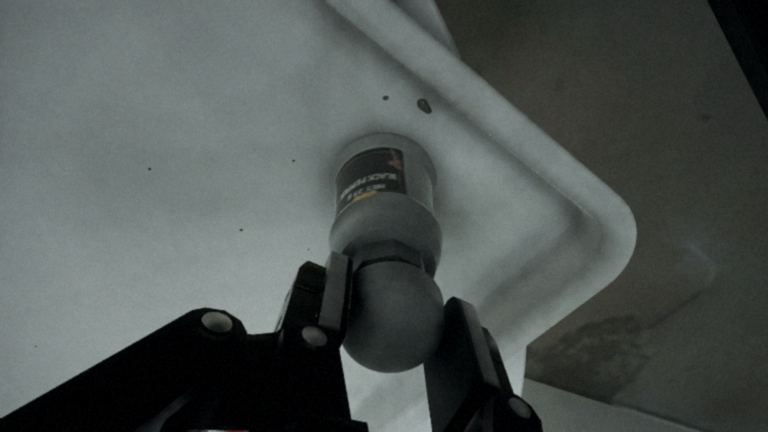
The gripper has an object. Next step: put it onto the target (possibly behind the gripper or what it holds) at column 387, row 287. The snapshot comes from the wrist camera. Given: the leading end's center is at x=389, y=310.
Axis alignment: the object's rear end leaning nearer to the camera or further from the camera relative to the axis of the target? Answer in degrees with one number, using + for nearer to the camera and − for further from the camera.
12
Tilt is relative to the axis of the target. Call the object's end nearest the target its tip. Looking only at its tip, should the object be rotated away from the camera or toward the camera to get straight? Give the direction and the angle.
Toward the camera, 12°
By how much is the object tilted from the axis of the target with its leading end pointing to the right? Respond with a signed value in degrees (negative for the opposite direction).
-1
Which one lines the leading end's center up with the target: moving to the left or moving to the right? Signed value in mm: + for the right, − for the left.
-0.3
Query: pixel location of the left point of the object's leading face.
x=335, y=313
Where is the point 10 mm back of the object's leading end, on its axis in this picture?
x=391, y=329
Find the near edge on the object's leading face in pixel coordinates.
x=387, y=261
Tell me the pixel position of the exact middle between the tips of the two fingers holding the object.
x=387, y=304
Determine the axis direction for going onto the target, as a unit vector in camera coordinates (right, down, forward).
[-0.02, -0.54, 0.84]
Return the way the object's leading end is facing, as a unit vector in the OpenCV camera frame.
[-0.04, -0.35, 0.94]
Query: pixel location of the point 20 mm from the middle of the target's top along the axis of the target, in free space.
x=389, y=336
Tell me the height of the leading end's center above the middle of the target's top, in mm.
9.5 mm
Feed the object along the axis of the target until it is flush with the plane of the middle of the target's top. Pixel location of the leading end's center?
x=388, y=288
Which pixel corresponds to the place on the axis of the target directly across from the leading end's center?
x=388, y=309
